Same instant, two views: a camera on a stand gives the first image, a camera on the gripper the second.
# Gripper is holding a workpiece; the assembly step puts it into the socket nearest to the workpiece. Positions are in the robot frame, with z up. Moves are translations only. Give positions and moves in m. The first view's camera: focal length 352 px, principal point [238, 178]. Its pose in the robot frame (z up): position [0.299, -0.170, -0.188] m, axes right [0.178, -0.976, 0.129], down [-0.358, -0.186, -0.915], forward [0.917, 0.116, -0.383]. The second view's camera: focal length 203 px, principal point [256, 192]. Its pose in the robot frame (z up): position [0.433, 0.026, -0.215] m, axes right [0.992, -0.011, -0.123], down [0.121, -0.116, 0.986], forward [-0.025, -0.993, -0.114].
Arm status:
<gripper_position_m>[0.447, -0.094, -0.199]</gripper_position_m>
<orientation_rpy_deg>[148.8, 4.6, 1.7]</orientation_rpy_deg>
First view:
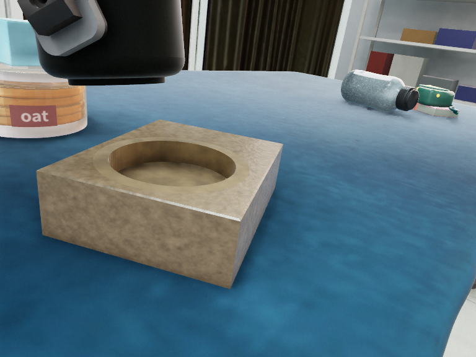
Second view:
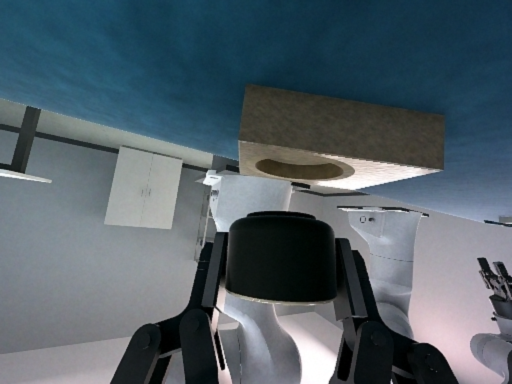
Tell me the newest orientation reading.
[148.8, 4.6, 1.7]

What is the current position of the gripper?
[0.447, -0.094, -0.199]

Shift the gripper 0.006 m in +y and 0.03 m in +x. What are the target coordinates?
[0.477, -0.088, -0.199]
